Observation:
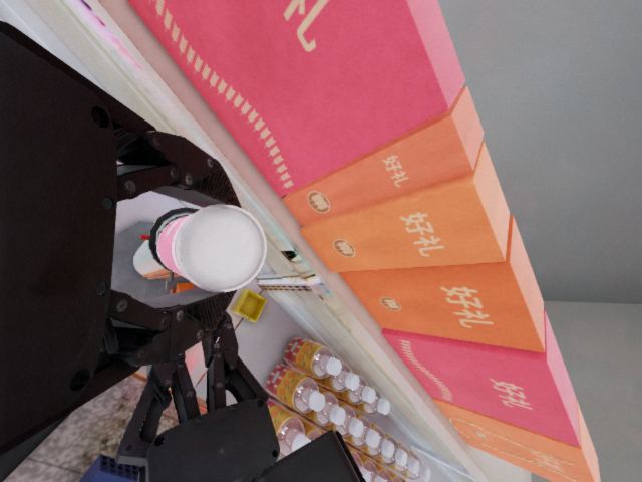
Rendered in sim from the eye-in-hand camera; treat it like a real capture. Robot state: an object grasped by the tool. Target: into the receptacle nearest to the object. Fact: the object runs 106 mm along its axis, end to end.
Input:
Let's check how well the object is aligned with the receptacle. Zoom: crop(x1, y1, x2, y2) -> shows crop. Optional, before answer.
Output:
crop(110, 180, 270, 340)
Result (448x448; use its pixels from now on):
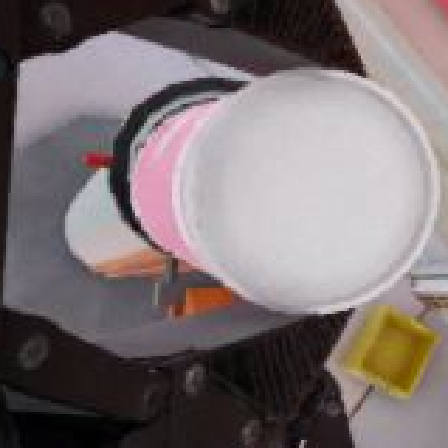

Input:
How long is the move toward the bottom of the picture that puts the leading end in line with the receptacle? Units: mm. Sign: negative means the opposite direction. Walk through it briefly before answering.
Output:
Leading end at (229, 185), receptacle at (226, 170)
Gap along the axis ≈ 28.9 mm
Pushed straight in, it lands at (210, 194)
Its miss has a component of 25.3 px toward the bottom of the picture
Scale that way ≈ 2.43 px/mm
Offset = 25.3 / 2.43 = 10.4 mm
So: -10.4

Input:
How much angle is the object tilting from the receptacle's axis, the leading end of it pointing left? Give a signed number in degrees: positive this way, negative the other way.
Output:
-1

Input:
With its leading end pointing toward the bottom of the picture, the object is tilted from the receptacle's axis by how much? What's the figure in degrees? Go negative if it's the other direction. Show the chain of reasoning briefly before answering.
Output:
Leading end at (229, 185)
50 mm back along its center line: (265, 187)
If it were straight, that would be at (270, 165)
The difference has a component of 21.6 px toward the bottom of the picture
At about 3.13 px/mm, that's 21.6 / 3.13 = 6.9 mm
Its rear end leans asin(6.9 / 50) = 8° that way, so its leading end points toward the top of the picture
So: -8

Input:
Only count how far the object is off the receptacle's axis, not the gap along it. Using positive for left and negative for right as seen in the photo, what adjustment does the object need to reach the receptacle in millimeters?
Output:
-4.7 mm

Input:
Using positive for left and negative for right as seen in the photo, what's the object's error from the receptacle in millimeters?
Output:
+4.7 mm

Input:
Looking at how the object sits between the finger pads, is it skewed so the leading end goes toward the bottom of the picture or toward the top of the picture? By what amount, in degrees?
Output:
0°
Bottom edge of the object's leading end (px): (218, 267)
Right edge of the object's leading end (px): (314, 193)
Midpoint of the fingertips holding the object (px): (324, 190)
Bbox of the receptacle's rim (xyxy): [130, 92, 308, 249]
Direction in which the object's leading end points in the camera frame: [-0.64, 0.00, 0.77]
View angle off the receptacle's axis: 15°
